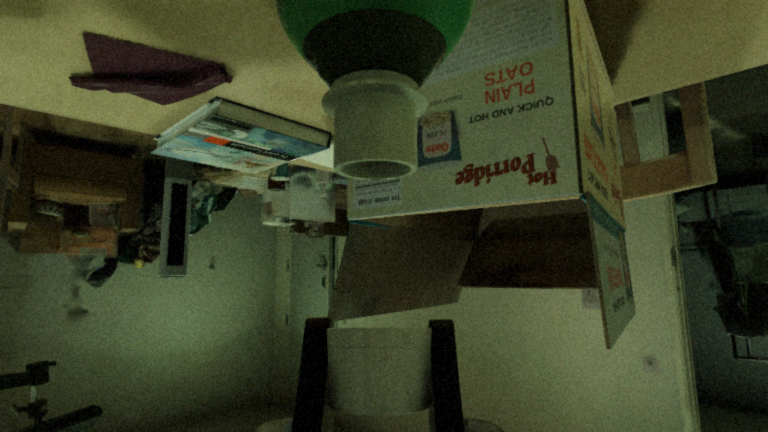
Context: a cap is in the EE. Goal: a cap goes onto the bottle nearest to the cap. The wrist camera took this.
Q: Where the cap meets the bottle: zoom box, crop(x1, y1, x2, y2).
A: crop(180, 22, 590, 432)
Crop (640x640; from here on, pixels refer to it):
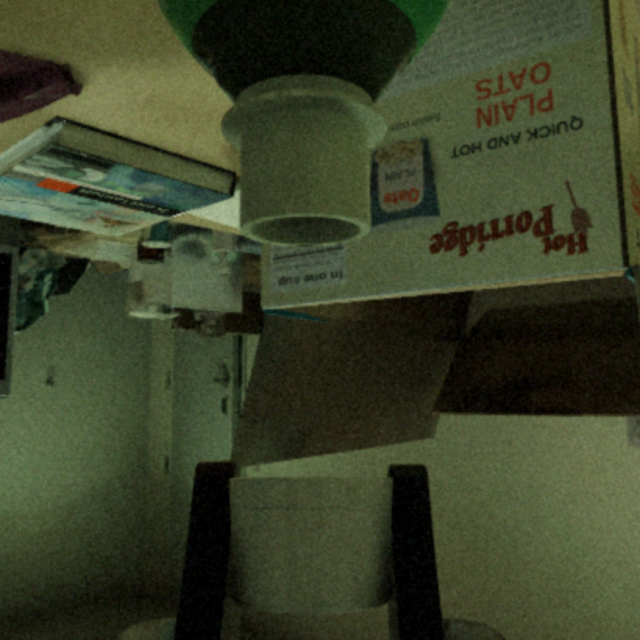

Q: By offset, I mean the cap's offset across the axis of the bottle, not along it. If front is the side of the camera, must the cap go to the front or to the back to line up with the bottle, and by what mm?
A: To the front, 3.2 mm.

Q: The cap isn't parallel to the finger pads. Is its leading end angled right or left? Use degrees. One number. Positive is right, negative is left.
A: 0.1

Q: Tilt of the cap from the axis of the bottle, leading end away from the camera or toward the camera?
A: Away

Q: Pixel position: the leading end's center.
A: (311, 477)

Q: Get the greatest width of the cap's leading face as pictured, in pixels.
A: 165

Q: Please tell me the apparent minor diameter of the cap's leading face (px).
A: 3

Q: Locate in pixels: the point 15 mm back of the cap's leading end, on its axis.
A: (311, 563)

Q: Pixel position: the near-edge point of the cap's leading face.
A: (311, 477)

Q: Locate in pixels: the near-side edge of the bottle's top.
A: (305, 213)

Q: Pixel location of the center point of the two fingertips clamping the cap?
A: (312, 480)

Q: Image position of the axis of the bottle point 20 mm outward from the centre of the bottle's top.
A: (306, 335)

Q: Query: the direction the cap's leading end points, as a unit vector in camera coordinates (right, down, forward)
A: [0.00, -0.96, 0.26]

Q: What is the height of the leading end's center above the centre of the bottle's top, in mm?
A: 46.3

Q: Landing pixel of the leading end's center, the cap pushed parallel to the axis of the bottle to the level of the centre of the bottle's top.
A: (309, 236)
